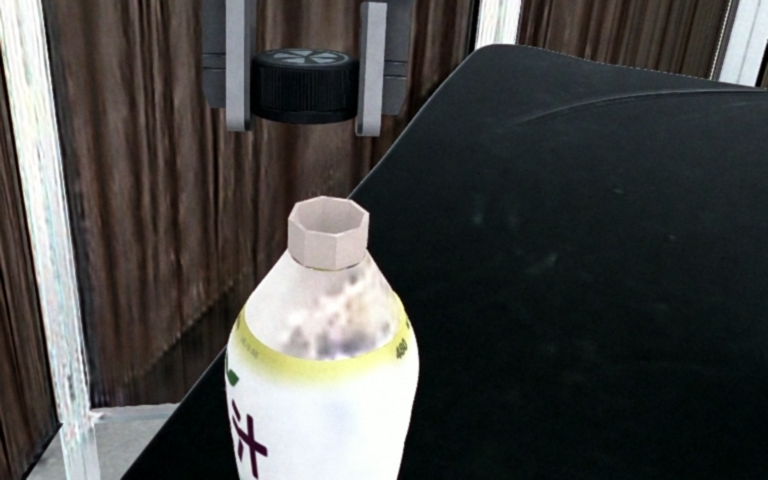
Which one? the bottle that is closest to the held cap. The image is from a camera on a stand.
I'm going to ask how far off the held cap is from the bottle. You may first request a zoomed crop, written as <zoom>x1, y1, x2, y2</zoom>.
<zoom>130, 40, 450, 360</zoom>
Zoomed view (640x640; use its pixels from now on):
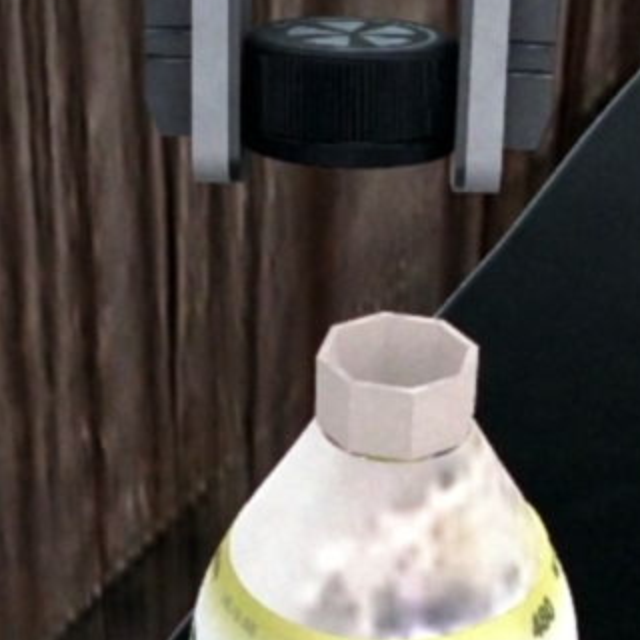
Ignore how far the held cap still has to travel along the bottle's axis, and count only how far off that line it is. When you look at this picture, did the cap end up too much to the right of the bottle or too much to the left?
left
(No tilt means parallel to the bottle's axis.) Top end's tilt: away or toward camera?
away
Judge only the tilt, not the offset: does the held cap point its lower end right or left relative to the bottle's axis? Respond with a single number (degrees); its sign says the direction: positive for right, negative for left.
1
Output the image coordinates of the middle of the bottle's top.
(398, 350)
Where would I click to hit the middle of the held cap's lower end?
(350, 142)
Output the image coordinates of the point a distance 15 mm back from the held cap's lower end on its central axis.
(352, 41)
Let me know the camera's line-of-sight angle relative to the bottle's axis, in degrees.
60°
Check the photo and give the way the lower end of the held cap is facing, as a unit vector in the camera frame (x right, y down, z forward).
[-0.04, 0.93, 0.37]
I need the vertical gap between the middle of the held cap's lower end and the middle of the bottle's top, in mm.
35 mm
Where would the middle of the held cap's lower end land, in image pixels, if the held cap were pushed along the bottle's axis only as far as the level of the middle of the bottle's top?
(347, 348)
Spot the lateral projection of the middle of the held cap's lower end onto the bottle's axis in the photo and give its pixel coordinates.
(405, 145)
